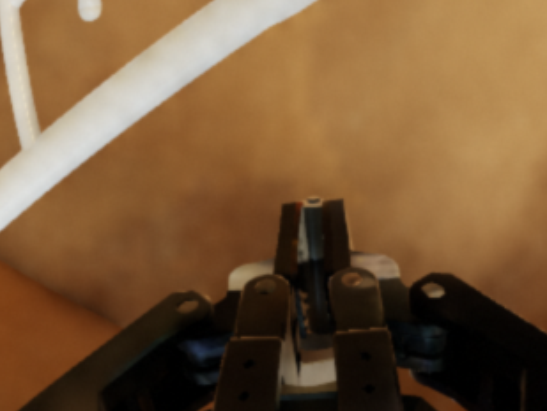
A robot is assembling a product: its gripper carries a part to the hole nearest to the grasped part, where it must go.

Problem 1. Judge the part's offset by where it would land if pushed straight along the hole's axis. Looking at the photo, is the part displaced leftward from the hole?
No

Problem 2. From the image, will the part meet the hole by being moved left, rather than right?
Yes

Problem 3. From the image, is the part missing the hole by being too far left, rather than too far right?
No

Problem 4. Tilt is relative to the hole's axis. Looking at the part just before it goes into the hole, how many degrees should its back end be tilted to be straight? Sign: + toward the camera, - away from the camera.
-6°

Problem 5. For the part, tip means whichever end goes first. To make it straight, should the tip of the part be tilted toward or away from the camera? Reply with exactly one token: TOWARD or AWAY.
TOWARD
